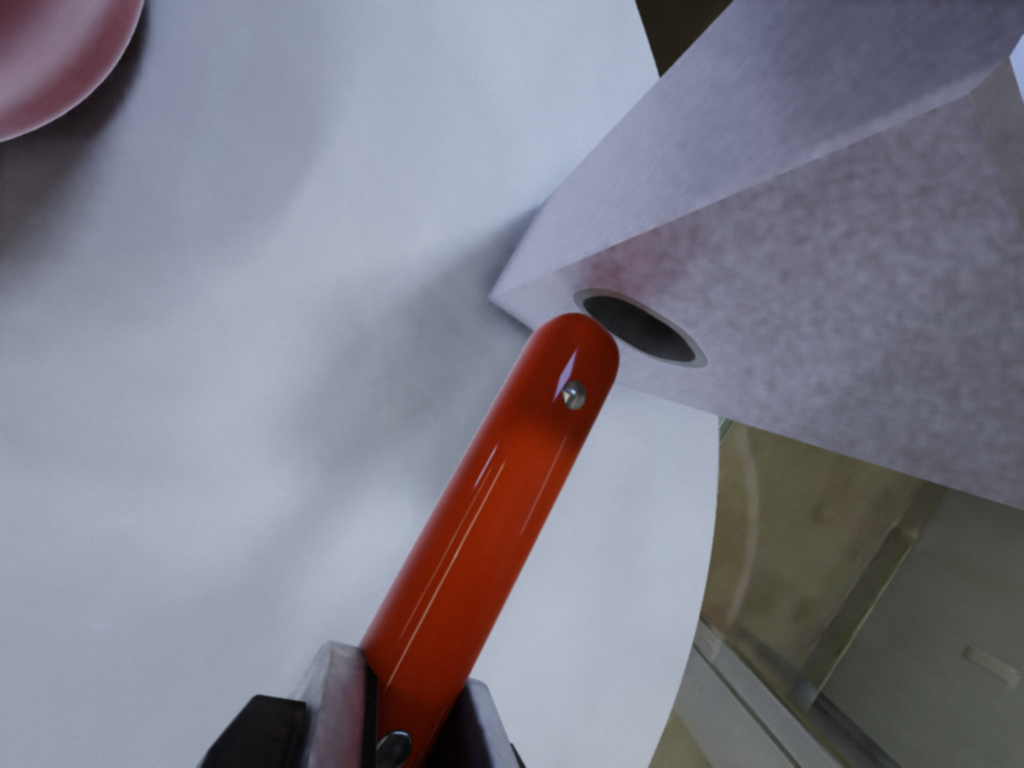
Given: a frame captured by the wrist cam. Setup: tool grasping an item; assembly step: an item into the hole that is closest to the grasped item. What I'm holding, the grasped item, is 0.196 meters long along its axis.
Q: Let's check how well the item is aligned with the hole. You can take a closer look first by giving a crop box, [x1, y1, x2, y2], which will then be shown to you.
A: [310, 200, 800, 690]
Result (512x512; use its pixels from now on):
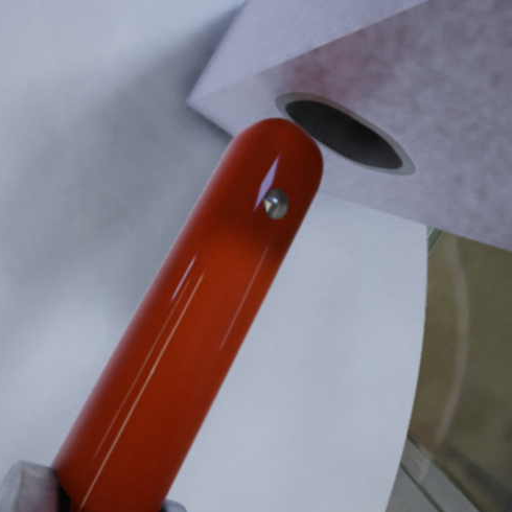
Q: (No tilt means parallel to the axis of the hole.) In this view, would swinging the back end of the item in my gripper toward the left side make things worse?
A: No
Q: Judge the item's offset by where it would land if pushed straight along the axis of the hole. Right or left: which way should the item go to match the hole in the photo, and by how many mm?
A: Right, 8.2 mm
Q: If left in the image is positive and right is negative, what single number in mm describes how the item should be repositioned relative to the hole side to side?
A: -8.2 mm
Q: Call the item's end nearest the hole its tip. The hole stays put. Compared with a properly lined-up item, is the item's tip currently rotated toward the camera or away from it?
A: The tip is rotated 17° away from the camera.
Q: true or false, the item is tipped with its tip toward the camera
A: false
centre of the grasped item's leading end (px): [292, 130]
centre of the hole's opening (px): [341, 136]
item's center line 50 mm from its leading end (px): [150, 395]
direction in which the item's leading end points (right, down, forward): [0.49, -0.83, 0.27]
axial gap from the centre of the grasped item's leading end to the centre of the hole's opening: 3.3 mm
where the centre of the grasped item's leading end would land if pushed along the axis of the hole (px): [301, 115]
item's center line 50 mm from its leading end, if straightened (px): [159, 353]
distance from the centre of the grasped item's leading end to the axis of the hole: 8.2 mm
